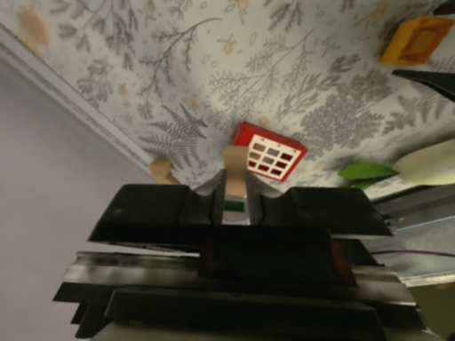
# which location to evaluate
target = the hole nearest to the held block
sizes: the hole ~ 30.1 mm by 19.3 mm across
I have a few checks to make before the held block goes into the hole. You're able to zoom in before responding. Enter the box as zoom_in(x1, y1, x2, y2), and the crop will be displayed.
zoom_in(170, 100, 300, 230)
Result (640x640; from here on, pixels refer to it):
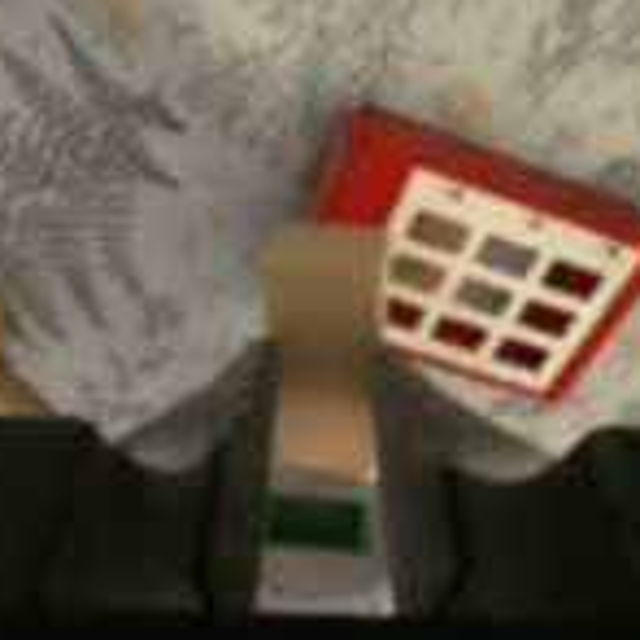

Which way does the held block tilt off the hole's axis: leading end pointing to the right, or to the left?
right

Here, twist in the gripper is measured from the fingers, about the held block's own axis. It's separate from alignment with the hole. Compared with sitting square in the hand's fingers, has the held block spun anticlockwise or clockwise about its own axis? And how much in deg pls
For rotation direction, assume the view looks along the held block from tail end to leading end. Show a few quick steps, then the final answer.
Across its leading end, its midline runs from (288, 443) to (374, 456)
Square in the fingers, that would run from (287, 449) to (374, 449)
So it's rolled about 10° clockwise
Final answer: 10° clockwise

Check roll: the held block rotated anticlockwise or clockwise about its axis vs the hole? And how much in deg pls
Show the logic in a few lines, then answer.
Across its leading end, its midline runs from (288, 443) to (374, 456)
Matched to the hole, that would run from (287, 449) to (374, 449)
So it's rolled about 10° clockwise
Final answer: 10° clockwise

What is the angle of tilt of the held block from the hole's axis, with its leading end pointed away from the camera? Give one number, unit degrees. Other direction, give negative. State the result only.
15

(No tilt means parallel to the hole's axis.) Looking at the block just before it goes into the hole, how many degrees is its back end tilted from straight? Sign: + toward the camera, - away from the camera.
+15°

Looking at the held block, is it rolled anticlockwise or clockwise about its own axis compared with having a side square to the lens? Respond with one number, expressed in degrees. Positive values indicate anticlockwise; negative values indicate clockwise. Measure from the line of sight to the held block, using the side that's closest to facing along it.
-11
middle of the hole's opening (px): (316, 523)
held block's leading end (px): (330, 449)
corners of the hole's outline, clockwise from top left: (272, 496), (359, 504), (363, 551), (269, 542)
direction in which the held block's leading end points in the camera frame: [0.07, 0.67, 0.74]
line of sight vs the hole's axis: 41°
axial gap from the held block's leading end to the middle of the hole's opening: 36.9 mm
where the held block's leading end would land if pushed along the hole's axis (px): (315, 534)
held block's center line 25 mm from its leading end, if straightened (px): (343, 381)
